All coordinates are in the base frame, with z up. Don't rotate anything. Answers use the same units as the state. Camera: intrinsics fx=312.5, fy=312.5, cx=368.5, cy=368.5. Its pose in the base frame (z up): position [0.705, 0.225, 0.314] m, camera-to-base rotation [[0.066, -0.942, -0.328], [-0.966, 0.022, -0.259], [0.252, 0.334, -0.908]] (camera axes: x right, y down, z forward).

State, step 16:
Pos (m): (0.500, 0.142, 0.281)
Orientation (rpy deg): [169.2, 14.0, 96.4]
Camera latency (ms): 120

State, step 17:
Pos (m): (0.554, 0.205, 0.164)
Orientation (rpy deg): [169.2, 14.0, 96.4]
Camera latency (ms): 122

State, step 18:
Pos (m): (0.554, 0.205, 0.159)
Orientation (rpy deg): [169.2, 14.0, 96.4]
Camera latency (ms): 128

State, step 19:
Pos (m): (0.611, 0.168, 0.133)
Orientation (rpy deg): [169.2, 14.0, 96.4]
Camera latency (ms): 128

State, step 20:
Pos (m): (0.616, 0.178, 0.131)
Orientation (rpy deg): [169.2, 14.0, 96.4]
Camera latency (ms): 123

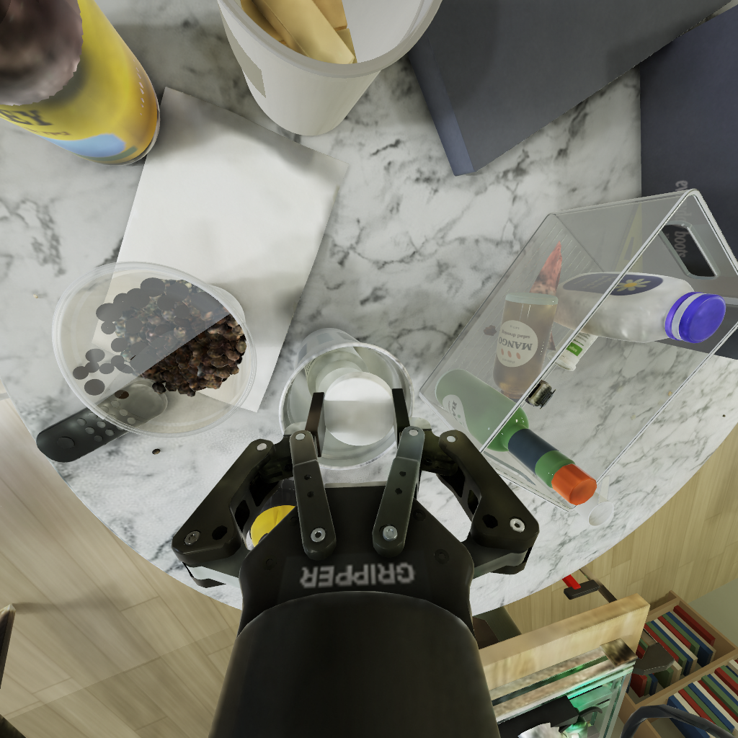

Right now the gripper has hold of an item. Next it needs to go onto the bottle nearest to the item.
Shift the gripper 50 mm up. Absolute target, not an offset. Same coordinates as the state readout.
(0.616, 0.178, 0.181)
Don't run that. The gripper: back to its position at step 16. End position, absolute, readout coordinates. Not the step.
(0.500, 0.142, 0.281)
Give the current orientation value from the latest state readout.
[169.2, 14.0, 96.4]
